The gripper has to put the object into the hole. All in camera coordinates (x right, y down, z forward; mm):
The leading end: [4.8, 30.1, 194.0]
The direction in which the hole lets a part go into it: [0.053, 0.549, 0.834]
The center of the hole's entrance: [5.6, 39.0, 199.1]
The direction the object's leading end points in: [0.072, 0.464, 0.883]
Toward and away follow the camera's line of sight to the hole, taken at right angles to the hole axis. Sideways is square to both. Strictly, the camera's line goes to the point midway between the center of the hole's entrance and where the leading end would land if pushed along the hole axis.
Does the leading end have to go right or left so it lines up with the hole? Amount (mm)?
0 mm

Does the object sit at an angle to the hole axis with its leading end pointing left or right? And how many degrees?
right, 1°

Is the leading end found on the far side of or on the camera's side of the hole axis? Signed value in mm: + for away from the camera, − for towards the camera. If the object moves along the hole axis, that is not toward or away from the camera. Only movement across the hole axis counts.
+5

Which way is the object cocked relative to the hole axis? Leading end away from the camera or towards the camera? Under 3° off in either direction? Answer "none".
away
